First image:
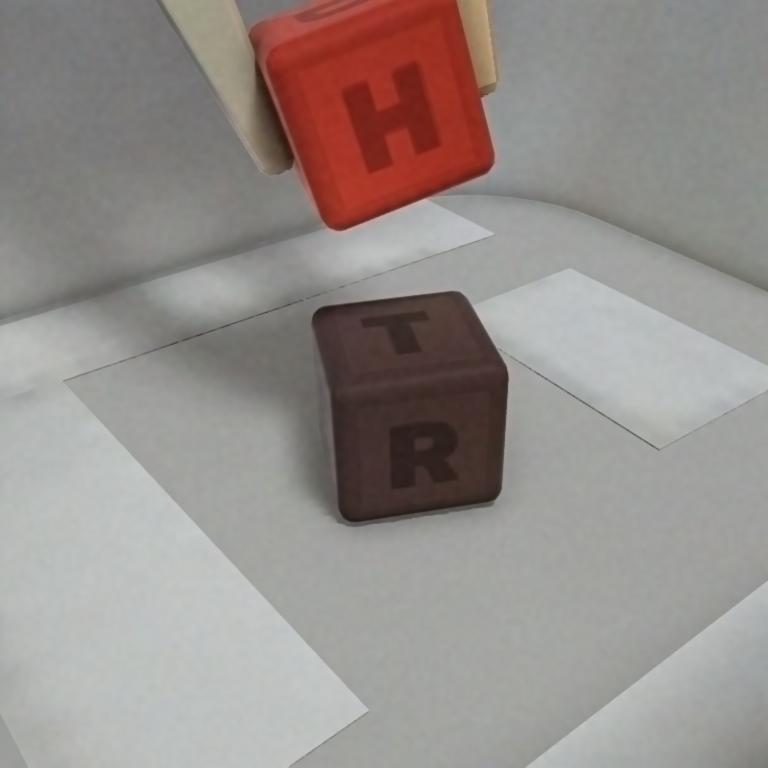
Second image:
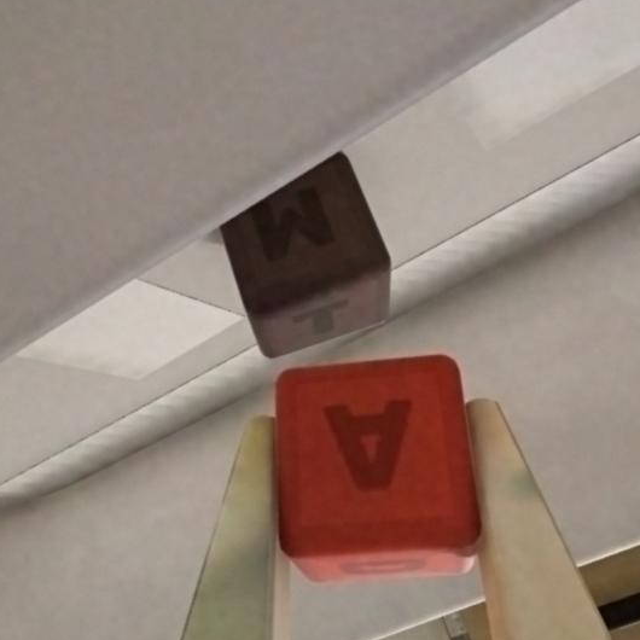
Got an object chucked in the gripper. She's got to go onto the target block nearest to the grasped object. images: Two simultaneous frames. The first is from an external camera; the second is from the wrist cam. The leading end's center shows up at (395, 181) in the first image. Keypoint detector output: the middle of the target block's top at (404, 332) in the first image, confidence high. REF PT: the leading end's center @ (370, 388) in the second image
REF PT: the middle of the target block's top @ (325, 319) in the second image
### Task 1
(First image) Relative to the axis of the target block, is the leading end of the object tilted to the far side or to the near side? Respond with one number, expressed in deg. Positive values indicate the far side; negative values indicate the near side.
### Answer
0
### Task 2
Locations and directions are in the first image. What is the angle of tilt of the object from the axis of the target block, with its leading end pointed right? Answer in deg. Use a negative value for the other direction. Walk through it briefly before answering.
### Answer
Leading end at (395, 181)
30 mm back along its center line: (347, 29)
If it were straight, that would be at (392, 21)
The difference has a component of 45.2 px left
At about 5.54 px/mm, that's 45.2 / 5.54 = 8.2 mm
Its tail end leans asin(8.2 / 30) = 16° that way, so its leading end points right
Final answer: 16
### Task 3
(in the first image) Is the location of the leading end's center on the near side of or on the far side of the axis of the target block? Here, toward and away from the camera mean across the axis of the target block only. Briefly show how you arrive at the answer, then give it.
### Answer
The first image: leading end at (395, 181), target block at (404, 332)
The second image: leading end at (370, 388), target block at (325, 319)
Let g be the gap along the axis, d the offset away from the first image's camera, and s the offset to the right in the first image
s ≈ -1.3 mm
In the first image it looks 30.0 mm out along the axis: 0.86 g + 0.51 d = 30.0
In the second image it looks 16.2 mm out along the axis: 0.92 g - 0.37 d + 0.11 s = 16.2
Solving: g = 24.7 mm, d = 17.2 mm
Final answer: Far side
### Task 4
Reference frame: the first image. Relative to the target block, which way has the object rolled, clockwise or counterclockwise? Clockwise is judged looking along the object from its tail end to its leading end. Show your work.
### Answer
Across its leading end, its midline runs from (318, 211) to (471, 150)
Matched to the target block, that would run from (317, 209) to (473, 152)
So it's rolled about 3° counterclockwise
Final answer: Counterclockwise
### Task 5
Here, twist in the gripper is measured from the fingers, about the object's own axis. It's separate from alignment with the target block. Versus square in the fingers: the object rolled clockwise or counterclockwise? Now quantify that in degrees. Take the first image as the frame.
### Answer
Counterclockwise, 2°
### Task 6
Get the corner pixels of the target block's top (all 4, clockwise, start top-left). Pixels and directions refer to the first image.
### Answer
(313, 303), (462, 286), (507, 364), (335, 387)
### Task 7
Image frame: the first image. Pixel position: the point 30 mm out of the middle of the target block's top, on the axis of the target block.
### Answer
(402, 187)
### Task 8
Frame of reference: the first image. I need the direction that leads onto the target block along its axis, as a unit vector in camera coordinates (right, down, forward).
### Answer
[0.03, 0.83, 0.56]
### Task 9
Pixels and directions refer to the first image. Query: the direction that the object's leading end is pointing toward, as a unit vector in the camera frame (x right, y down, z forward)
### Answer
[0.30, 0.80, 0.53]
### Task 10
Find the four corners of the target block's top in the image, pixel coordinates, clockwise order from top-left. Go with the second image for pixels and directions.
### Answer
(250, 313), (391, 267), (389, 323), (268, 363)
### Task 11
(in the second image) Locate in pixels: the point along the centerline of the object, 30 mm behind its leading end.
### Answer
(382, 542)
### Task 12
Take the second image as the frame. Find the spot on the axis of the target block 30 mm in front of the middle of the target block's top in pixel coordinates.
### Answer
(369, 438)
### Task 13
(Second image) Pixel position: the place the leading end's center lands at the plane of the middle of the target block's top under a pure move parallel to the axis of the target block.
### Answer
(331, 284)
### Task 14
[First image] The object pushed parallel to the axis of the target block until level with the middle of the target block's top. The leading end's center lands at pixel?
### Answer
(397, 290)
